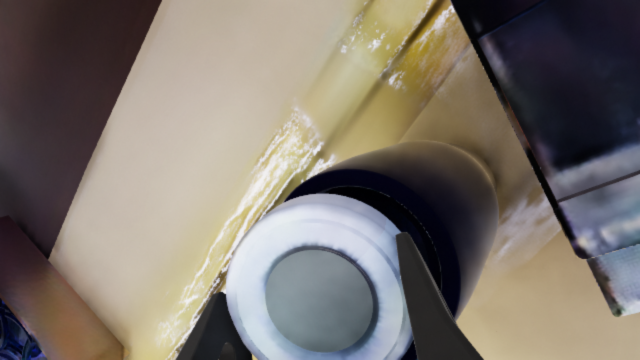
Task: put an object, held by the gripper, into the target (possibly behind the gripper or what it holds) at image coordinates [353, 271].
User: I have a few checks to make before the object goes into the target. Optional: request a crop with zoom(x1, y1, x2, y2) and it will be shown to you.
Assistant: zoom(170, 20, 510, 360)
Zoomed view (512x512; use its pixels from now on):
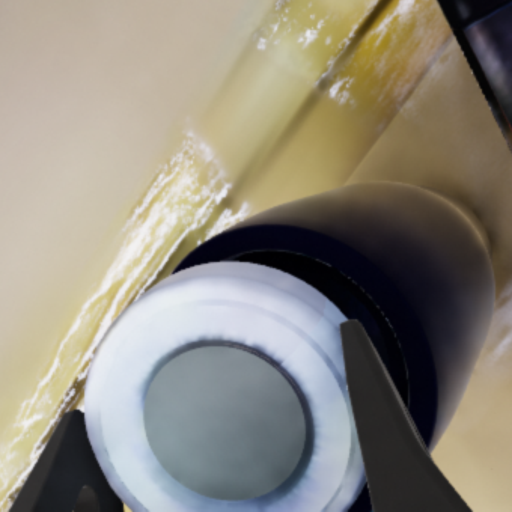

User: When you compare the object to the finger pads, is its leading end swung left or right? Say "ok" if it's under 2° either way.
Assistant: ok

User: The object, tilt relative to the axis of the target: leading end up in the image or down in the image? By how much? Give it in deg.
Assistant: 2° up

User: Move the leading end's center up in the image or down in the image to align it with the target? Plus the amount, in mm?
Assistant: 1.1 mm down

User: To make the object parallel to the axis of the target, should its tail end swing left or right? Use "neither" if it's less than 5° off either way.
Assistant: Left
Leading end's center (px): (236, 395)
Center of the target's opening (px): (275, 379)
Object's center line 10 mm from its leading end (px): (226, 415)
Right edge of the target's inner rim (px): (408, 401)
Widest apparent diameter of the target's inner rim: 265 px
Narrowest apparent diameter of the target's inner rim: 227 px
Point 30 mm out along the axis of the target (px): (219, 427)
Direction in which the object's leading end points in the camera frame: [0.21, -0.19, 0.96]
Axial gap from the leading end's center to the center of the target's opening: 15.8 mm
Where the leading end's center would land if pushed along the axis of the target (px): (264, 372)
